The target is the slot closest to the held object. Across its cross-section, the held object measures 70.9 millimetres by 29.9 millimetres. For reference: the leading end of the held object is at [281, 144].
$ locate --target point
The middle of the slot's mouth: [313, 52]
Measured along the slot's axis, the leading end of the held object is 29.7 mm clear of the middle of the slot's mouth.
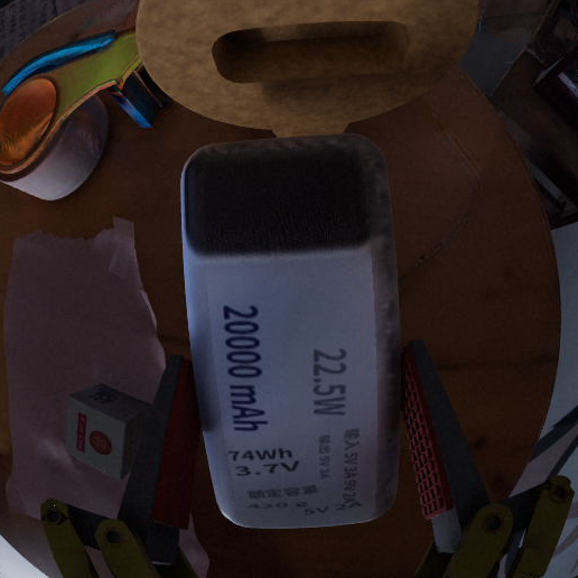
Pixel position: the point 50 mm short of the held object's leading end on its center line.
[291, 285]

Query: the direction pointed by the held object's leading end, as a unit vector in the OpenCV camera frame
[-0.07, -0.99, 0.14]

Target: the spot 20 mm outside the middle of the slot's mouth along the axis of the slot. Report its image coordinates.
[320, 97]

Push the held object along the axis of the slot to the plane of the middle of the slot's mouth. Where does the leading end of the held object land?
[275, 77]

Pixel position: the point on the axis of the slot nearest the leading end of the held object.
[324, 122]

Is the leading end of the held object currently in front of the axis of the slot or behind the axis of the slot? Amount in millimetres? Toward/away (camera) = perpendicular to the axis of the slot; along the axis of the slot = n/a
behind, 13.0 mm

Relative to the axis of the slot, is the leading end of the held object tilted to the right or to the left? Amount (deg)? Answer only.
right, 2 degrees

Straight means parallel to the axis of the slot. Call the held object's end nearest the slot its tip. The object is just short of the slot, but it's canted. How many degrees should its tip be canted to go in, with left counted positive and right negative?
+2°

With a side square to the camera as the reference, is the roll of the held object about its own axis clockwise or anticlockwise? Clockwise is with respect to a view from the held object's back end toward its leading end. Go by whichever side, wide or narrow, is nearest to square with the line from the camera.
anticlockwise

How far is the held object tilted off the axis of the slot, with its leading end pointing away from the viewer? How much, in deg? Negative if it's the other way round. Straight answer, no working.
-7

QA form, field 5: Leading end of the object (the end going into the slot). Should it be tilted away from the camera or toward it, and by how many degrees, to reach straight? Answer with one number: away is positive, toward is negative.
7°
